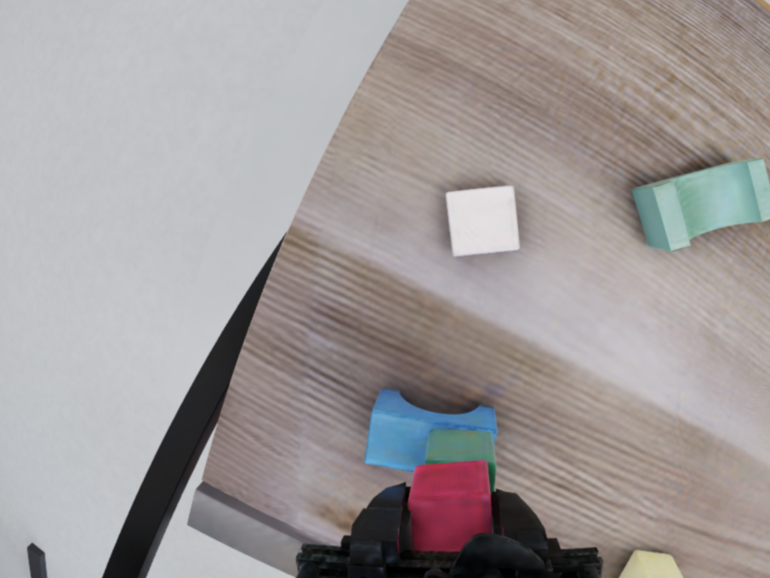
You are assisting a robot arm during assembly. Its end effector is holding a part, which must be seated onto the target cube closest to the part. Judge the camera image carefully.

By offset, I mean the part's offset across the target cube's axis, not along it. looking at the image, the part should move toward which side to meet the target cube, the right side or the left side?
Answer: the right side

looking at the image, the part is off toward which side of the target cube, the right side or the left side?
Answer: the left side

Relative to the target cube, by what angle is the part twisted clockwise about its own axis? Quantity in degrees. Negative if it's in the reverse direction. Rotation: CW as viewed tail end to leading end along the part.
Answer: -6.5

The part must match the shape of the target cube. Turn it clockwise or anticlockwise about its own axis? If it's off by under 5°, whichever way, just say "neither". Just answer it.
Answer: Clockwise

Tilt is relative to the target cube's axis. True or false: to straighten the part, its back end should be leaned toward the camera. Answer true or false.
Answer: false

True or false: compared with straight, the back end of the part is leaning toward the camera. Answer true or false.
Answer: true

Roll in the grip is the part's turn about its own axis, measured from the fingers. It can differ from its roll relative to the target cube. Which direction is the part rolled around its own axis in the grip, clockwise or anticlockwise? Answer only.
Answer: Anticlockwise

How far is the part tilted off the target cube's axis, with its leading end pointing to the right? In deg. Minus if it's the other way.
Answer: -0.7

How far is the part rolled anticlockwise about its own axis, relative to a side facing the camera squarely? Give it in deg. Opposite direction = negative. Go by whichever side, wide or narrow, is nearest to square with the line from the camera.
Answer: 5.6

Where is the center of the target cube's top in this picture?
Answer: (459, 491)

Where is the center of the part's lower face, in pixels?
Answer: (453, 493)

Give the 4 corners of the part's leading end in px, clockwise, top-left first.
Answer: (413, 463), (486, 458), (490, 521), (421, 525)

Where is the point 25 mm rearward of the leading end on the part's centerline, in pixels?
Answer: (452, 526)

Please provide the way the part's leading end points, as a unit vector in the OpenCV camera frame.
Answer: [-0.02, -0.21, 0.98]

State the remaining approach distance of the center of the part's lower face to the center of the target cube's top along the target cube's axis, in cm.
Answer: 0.16 cm

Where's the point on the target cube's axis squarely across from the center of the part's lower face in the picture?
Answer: (459, 493)

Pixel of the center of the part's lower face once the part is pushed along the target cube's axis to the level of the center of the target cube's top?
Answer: (453, 491)

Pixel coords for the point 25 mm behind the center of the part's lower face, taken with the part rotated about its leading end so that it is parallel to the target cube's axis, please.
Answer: (451, 529)
